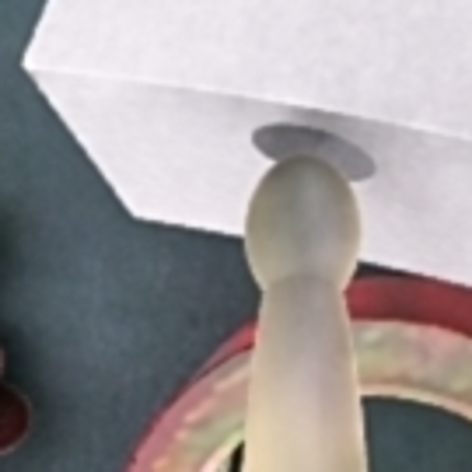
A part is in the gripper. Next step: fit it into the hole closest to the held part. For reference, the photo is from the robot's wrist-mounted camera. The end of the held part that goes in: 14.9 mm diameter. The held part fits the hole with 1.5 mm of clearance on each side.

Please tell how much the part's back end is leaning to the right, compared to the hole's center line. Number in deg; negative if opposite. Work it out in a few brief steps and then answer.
Leading end at [303, 159]
30 mm back along its center line: [303, 355]
If it were straight, that would be at [235, 361]
The difference has a component of 62.4 px to the right
At about 7.93 px/mm, that's 62.4 / 7.93 = 7.9 mm
Its back end leans asin(7.9 / 30) = 15° that way, so its leading end points to the left
So: 15

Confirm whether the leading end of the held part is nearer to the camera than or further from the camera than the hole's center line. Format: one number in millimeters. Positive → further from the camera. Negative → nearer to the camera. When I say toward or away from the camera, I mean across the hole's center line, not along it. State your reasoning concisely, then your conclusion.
Leading end at [303, 159], hole at [313, 153]
Gap along the axis ≈ 5.4 mm
Pushed straight in, it lands at [315, 125]
Its miss has a component of 27.7 px nearer to the camera
Scale that way ≈ 2.78 px/mm
Offset = 27.7 / 2.78 = 10.0 mm
So: -10.0

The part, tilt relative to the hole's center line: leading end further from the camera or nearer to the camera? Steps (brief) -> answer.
If it were straight, the part would be seen about 68° from end-on
It's seen about 56° from end-on
Its back end leans 68 - 56 = 12° nearer to the camera, so its leading end points further from the camera
So: Further

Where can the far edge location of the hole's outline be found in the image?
[305, 175]

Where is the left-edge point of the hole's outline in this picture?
[251, 135]

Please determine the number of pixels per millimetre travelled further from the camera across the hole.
2.7

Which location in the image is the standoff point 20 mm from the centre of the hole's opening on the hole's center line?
[270, 278]
